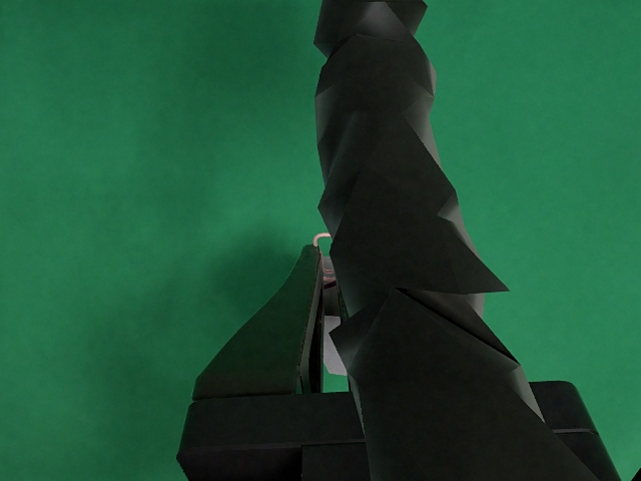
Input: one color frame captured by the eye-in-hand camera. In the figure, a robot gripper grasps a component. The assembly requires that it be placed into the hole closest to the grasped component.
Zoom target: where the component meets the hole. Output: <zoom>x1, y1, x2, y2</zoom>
<zoom>270, 200, 380, 310</zoom>
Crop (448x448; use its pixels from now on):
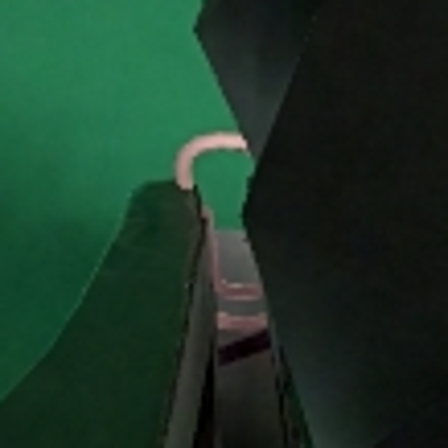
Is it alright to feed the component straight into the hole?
No. Tilt the component's back end 8 deg to the left and 16 deg away from the viewer, pivoting on its leading end. Roll it 14 deg anticlockwise, as seen from its back end. Move the component 1.6 mm toward the viewer. Then push it straight in.
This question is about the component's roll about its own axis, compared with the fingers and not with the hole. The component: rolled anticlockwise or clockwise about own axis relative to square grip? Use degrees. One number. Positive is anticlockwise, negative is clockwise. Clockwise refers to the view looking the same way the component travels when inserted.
-1
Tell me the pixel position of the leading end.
(248,327)
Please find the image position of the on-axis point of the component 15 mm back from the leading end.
(238,232)
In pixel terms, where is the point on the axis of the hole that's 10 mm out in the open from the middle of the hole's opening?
(221,265)
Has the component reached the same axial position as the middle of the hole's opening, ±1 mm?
Yes
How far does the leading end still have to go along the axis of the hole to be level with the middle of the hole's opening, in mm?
0.6 mm
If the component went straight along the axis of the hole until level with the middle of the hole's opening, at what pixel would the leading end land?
(249,332)
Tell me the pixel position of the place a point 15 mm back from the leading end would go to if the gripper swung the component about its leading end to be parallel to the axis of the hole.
(198,206)
